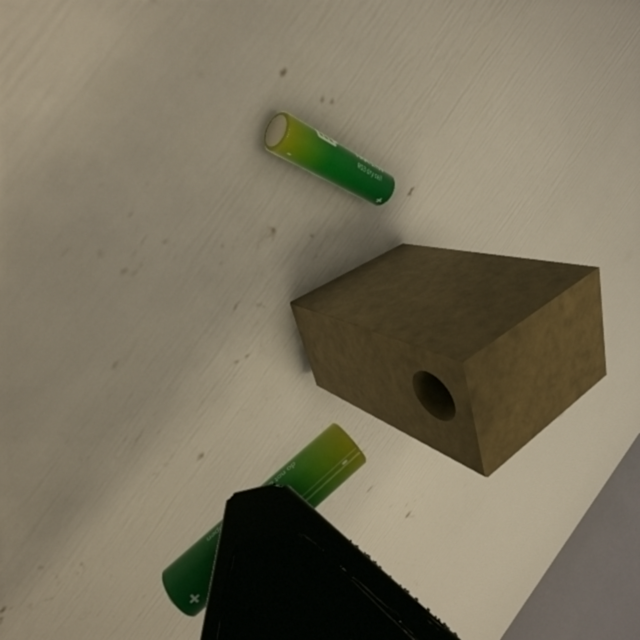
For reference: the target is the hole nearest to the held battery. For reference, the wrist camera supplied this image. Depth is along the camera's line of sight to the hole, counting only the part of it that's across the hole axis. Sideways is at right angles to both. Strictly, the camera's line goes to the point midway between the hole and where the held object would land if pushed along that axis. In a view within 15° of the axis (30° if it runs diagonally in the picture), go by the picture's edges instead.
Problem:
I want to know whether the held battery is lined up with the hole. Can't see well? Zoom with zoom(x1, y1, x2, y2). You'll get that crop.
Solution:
zoom(290, 260, 530, 500)
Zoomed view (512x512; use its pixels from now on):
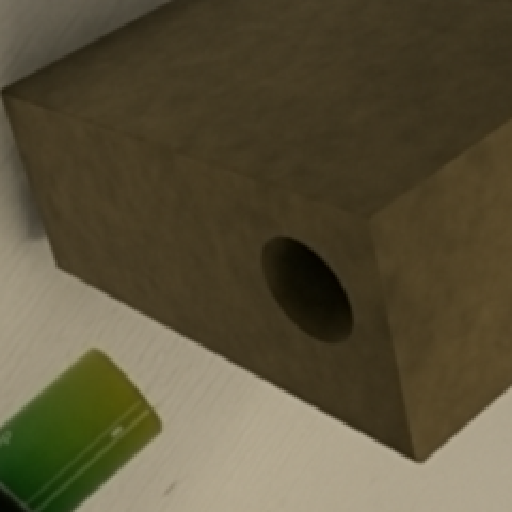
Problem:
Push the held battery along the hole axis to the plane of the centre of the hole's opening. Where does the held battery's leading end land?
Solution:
(315, 255)
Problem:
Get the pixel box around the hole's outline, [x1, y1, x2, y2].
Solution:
[261, 235, 353, 344]
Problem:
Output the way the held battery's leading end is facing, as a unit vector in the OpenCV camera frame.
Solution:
[0.76, -0.63, 0.18]
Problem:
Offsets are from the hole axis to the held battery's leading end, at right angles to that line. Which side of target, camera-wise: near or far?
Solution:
Near.
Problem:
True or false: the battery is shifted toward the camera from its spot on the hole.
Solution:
True
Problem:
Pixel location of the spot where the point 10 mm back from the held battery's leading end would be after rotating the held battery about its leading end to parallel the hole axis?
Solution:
(46, 443)
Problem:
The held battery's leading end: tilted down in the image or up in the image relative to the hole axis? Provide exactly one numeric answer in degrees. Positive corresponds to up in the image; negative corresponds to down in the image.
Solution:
6
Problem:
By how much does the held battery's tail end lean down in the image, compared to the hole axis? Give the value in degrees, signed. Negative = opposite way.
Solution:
6
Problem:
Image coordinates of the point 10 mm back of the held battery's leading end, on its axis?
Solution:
(50, 456)
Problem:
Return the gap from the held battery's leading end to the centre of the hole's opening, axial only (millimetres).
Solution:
25 mm
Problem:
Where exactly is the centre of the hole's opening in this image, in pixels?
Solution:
(305, 290)
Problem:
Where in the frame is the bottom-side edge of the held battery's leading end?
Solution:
(167, 427)
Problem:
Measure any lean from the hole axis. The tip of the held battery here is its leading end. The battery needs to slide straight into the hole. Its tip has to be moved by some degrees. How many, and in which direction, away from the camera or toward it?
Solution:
17 degrees, away from the camera.
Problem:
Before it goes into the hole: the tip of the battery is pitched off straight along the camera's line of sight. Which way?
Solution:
Toward the lens
